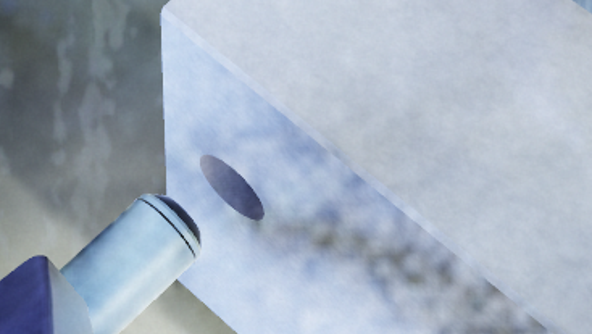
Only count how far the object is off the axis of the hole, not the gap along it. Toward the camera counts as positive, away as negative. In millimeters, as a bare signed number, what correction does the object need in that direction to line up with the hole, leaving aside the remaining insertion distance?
-4.3

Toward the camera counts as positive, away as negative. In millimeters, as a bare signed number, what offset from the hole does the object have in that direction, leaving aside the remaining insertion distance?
4.3

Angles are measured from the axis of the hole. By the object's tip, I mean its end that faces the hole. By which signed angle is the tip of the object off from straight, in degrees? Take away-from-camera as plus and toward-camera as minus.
-3°

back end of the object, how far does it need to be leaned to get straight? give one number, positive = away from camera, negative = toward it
-3°

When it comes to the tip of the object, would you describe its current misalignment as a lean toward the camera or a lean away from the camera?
Toward

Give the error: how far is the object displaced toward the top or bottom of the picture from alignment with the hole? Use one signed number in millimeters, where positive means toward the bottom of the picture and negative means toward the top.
-1.7 mm
